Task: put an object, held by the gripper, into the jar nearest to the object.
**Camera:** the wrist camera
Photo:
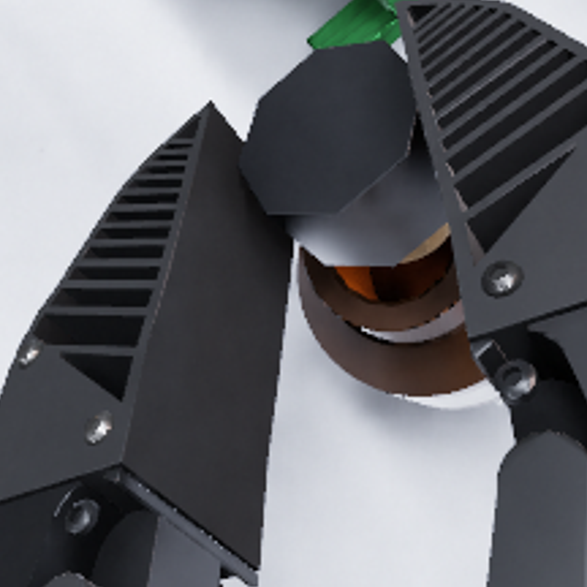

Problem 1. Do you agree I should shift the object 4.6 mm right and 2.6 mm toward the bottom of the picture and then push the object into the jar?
No. That move goes the wrong way. Swing the object's back end 10 degrees right and 12 degrees toward the bottom of the picture, pivoting on its leading end. Shift the object 4.6 mm left and 2.6 mm toward the bottom of the picture. Then push it straight in.
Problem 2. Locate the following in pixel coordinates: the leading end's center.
x=408, y=212
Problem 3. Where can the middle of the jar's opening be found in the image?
x=389, y=235
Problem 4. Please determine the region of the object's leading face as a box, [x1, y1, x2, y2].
[356, 161, 463, 265]
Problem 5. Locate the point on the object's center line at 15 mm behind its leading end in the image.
x=368, y=169
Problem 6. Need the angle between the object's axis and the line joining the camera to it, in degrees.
38
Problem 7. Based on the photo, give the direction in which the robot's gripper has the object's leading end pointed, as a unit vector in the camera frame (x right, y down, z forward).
[0.50, 0.50, 0.70]
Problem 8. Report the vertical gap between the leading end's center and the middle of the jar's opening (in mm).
4.1
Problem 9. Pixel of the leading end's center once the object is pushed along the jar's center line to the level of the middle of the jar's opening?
x=414, y=218
